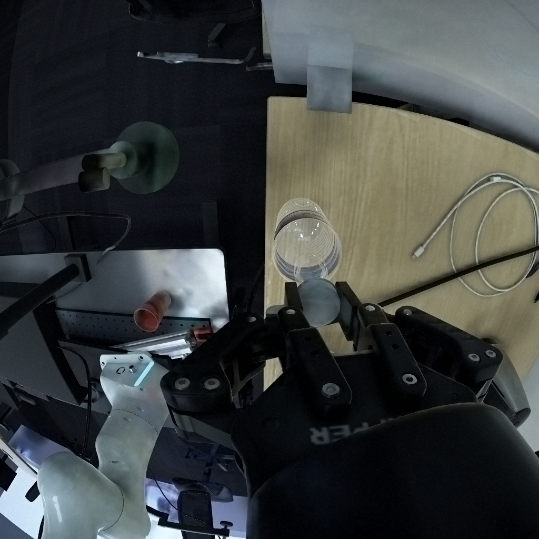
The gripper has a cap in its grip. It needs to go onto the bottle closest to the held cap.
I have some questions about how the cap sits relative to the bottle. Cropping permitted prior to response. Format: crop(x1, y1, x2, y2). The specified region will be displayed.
crop(250, 230, 360, 340)
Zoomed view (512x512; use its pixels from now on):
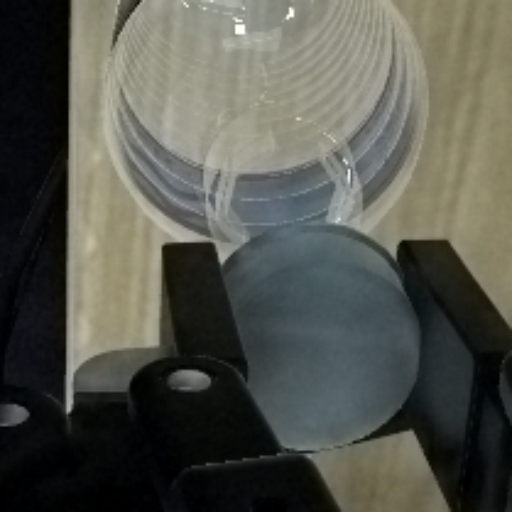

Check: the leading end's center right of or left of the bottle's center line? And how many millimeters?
Right, 0.1 mm

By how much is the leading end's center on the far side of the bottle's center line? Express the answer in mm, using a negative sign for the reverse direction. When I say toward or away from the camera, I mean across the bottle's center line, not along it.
+0.3

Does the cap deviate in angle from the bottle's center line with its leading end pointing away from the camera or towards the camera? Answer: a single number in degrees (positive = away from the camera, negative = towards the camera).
+3

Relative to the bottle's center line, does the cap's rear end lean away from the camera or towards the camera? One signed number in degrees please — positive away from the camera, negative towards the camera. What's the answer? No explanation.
-3

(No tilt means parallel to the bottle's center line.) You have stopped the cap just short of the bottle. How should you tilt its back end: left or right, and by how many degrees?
Left, 5°
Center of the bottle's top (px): (285, 209)
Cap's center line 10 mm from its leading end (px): (318, 355)
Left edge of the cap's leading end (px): (200, 344)
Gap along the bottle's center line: 36.0 mm
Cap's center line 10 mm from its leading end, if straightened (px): (312, 359)
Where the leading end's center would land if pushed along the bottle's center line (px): (286, 210)
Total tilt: 6 degrees
